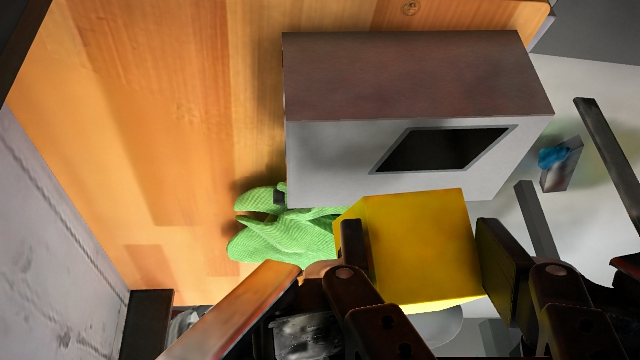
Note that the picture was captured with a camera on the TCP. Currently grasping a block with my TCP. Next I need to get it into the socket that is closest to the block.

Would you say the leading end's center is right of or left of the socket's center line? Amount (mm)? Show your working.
Leading end at [393, 205], socket at [438, 151]
Gap along the axis ≈ 21.4 mm
Pushed straight in, it lands at [385, 162]
Its miss has a component of 54.6 px left
Scale that way ≈ 2.41 px/mm
Offset = 54.6 / 2.41 = 22.7 mm
Answer: 22.7 mm left

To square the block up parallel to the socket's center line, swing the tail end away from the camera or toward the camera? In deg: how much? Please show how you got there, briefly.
Leading end at [393, 205]
30 mm back along its center line: [408, 279]
If it were straight, that would be at [406, 276]
The difference has a component of 4.0 px away from the camera
At about 0.91 px/mm, that's 4.0 / 0.91 = 4.4 mm
Its tail end leans asin(4.4 / 30) = 8° that way, so its leading end points toward the camera
Answer: 8° toward

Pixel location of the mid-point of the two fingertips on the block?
[416, 241]

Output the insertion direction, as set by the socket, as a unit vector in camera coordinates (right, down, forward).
[-0.08, -0.84, 0.53]

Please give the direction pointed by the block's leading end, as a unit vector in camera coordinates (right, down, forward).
[-0.12, -0.91, 0.40]
